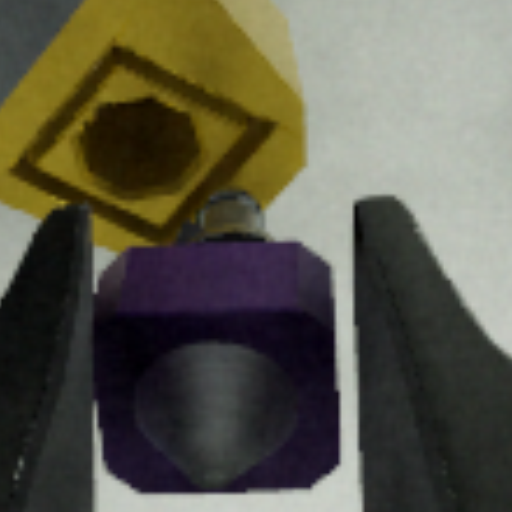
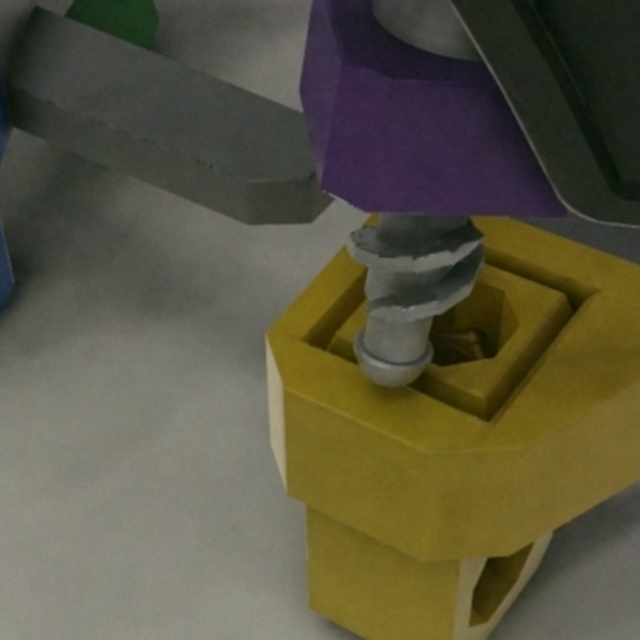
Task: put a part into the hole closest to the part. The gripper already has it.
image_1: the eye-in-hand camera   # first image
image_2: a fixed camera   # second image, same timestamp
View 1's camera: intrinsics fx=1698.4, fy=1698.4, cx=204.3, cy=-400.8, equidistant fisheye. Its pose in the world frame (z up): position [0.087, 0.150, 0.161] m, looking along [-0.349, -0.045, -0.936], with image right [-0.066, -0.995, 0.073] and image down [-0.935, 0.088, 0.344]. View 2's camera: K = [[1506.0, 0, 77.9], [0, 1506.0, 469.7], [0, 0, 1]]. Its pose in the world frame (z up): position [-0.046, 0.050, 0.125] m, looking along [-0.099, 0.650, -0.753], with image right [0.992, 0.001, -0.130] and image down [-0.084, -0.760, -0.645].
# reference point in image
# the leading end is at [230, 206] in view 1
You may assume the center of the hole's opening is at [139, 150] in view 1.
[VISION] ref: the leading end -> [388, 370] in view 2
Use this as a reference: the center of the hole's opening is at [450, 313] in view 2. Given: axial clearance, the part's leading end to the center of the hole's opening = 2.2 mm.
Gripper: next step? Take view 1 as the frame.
Tilt the part's rear end 6° to the right and 10° further from the camera, pivoting on its leading end. Move the part 9 mm to the left and 7 mm nearer to the camera. Then push it straight in.

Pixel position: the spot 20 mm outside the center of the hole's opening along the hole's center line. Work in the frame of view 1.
[148, 281]

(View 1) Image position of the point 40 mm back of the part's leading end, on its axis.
[212, 448]

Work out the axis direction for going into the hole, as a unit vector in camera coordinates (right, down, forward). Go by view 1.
[-0.07, -0.34, 0.94]

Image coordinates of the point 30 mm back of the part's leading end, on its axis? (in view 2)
[457, 66]

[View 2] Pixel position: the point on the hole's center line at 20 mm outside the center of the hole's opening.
[463, 141]

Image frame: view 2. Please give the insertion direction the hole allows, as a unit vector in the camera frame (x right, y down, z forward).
[0.13, 0.65, 0.75]

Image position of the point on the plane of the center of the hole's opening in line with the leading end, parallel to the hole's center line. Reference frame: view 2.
[387, 386]

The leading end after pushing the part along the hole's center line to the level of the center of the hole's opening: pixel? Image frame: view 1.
[229, 193]

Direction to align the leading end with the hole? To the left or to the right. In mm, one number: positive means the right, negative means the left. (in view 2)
5

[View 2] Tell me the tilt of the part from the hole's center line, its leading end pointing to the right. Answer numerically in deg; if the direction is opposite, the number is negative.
-8

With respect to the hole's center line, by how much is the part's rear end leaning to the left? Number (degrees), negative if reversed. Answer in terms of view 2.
-8
